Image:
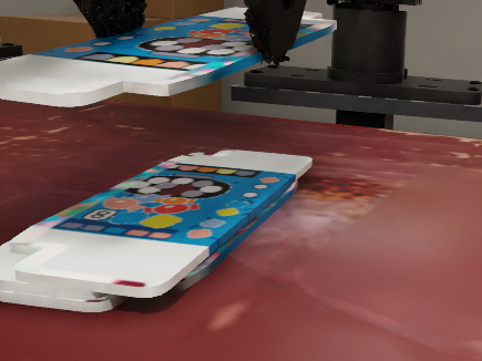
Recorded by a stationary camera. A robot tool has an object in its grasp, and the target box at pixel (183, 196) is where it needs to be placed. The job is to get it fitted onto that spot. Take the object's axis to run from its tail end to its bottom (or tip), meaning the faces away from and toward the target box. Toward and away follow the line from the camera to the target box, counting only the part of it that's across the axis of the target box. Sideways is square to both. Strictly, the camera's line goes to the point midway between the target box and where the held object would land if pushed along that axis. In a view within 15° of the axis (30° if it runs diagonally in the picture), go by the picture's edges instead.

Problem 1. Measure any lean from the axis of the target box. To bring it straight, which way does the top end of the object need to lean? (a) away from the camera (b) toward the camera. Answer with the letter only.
a
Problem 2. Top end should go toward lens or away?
away
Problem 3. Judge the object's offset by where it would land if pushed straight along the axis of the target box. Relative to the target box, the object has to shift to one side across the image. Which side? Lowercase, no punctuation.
left
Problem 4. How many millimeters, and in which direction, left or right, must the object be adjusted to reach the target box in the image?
6.7 mm, left
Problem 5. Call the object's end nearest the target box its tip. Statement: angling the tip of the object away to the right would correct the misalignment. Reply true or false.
false
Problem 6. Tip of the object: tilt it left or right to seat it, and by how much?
Left by 4.4°
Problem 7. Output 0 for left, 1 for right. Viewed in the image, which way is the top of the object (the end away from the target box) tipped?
0
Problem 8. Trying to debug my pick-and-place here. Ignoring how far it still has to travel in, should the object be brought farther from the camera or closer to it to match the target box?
Farther
